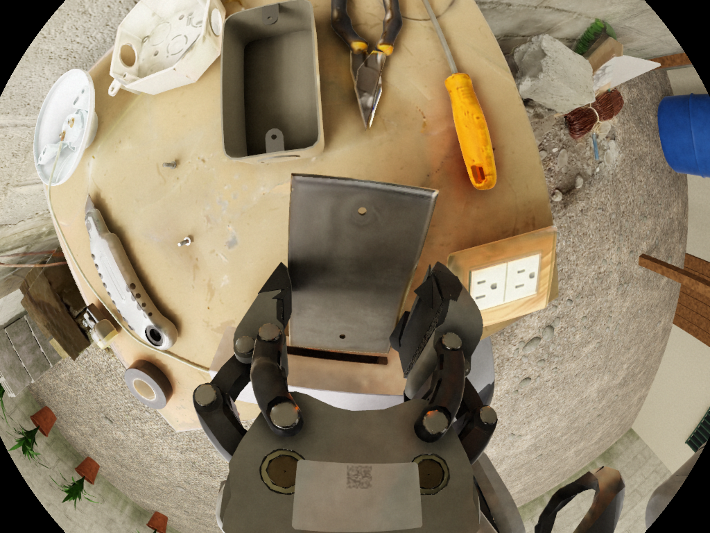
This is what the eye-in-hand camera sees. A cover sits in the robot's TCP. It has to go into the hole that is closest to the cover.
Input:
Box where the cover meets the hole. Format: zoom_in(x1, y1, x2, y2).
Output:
zoom_in(180, 110, 500, 430)
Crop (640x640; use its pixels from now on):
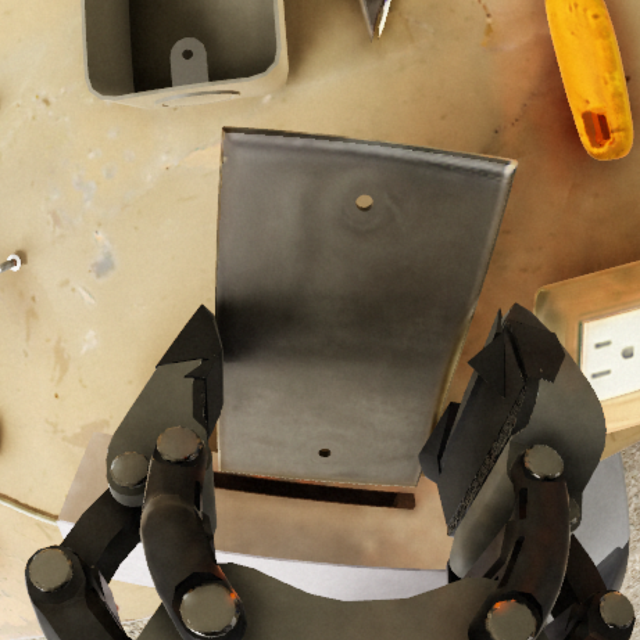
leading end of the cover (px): [318, 479]
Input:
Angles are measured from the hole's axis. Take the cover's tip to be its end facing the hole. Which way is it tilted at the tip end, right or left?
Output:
right
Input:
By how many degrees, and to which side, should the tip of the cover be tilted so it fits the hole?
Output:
2.1° to the left
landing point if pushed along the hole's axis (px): [315, 494]
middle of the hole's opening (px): [298, 490]
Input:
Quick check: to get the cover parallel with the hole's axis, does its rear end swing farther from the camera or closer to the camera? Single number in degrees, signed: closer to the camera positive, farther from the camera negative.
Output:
1.3
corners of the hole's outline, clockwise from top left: [197, 469], [397, 493], [398, 507], [194, 483]
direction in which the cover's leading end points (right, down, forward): [-0.15, 0.84, 0.53]
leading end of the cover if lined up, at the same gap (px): [300, 475]
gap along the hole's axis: 8.6 mm
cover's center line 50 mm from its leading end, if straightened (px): [345, 364]
